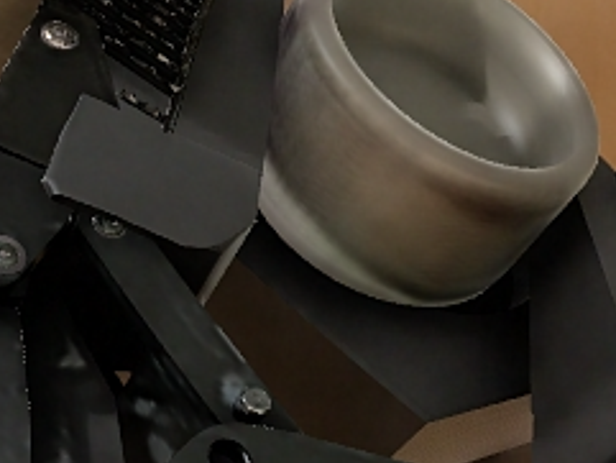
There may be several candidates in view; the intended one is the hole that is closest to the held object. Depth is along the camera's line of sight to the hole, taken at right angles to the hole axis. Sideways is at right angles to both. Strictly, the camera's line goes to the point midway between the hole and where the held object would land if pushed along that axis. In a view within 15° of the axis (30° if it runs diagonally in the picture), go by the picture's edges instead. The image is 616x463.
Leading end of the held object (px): (371, 184)
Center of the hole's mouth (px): (424, 186)
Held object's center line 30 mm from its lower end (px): (447, 79)
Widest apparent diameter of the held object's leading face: 299 px
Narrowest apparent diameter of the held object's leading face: 188 px
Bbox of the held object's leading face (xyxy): [232, 76, 497, 310]
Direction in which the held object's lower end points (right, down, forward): [-0.52, 0.63, 0.57]
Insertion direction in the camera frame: [-0.53, 0.62, 0.58]

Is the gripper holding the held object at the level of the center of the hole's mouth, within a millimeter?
Yes
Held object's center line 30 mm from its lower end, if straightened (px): (448, 80)
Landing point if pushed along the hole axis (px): (369, 187)

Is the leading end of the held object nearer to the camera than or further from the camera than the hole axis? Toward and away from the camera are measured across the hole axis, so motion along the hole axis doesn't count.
Nearer

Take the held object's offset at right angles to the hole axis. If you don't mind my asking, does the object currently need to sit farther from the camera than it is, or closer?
farther

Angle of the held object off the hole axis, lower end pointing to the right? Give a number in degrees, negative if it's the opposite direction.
0
